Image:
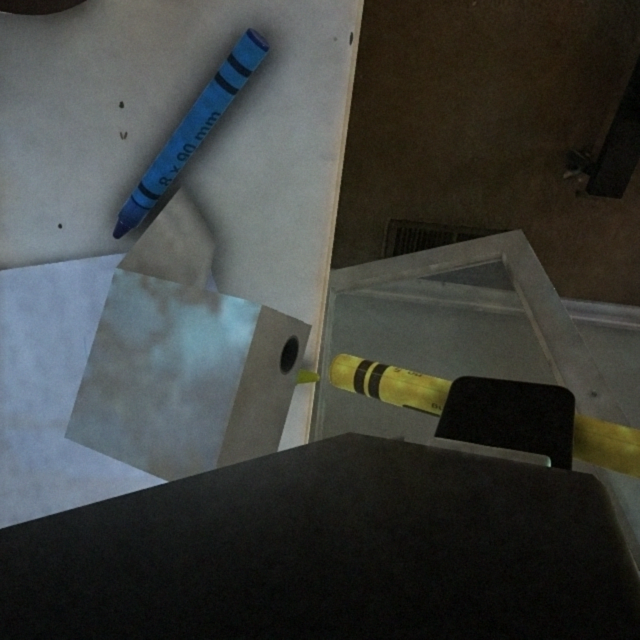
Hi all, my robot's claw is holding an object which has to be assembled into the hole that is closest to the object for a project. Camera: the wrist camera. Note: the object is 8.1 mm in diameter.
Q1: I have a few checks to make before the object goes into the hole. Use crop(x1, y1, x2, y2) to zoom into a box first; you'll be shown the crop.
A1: crop(220, 260, 460, 500)
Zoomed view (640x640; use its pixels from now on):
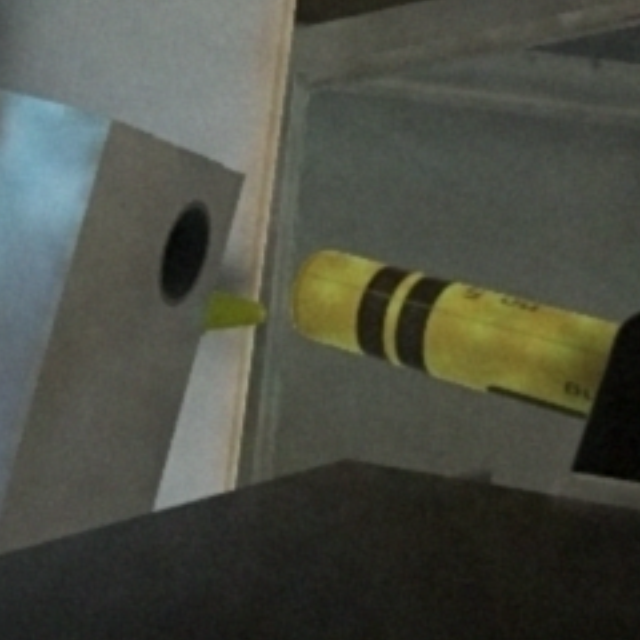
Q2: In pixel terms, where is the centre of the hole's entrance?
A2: (185, 253)
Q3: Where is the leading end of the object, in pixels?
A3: (314, 292)
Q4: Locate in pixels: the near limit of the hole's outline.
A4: (166, 248)
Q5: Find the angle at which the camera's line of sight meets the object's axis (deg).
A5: 58°
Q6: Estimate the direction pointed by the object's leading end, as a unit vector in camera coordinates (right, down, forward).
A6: [-0.80, -0.18, 0.57]
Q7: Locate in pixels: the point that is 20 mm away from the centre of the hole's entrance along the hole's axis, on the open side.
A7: (376, 307)
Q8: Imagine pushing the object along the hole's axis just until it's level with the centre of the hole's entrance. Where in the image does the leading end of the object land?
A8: (166, 250)
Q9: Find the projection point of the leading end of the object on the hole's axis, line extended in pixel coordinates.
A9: (330, 294)
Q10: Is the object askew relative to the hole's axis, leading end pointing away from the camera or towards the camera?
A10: away
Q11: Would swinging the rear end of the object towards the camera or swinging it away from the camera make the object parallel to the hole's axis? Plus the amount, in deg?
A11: away, 13°
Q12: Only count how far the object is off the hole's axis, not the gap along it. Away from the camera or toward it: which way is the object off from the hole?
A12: toward
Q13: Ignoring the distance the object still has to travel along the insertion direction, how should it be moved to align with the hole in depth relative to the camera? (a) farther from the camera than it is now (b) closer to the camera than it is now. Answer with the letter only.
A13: a
